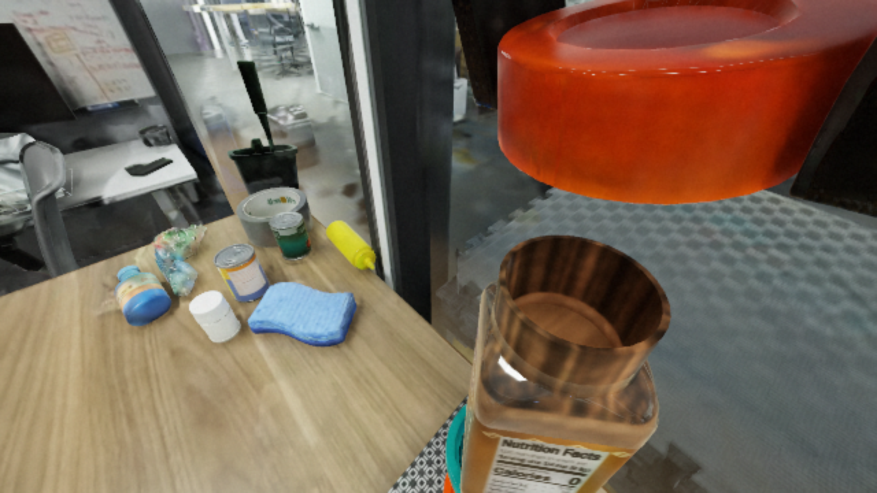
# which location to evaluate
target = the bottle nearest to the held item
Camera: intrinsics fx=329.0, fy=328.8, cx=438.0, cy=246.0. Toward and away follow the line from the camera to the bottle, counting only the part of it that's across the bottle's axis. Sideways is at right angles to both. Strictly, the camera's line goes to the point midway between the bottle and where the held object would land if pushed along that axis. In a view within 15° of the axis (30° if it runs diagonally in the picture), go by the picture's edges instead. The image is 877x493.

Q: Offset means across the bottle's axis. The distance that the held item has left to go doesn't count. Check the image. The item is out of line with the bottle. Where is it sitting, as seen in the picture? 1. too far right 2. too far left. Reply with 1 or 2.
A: 2
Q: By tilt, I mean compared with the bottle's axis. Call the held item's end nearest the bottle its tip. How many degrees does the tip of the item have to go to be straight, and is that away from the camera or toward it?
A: 8°, toward the camera
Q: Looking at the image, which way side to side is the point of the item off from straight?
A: Right
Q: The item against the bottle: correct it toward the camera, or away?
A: toward the camera
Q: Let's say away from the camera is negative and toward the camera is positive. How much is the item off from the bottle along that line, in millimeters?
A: -1.6 mm
